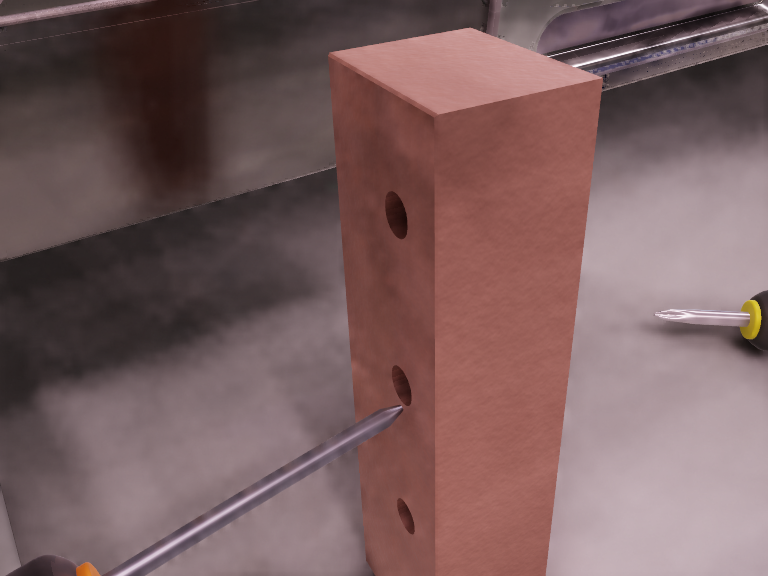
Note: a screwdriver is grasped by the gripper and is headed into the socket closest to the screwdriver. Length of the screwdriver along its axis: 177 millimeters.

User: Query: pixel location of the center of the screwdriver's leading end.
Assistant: [401, 407]
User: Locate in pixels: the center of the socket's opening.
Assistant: [401, 385]
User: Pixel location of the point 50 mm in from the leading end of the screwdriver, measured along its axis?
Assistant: [195, 533]
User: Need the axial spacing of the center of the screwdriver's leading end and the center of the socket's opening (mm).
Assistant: 2 mm
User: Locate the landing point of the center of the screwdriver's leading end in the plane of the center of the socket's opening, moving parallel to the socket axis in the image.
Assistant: [410, 404]
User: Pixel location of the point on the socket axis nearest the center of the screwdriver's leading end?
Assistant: [392, 388]
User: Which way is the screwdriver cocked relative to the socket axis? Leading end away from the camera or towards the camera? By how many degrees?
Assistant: towards, 5°
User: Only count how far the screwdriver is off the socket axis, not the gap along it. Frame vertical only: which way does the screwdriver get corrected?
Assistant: Toward the top
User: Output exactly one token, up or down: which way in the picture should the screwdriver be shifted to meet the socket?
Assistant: up
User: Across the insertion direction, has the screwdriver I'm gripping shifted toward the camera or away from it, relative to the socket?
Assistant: It has shifted toward the camera.
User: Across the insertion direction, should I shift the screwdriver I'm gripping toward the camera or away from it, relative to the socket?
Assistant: I should shift it away from the camera.
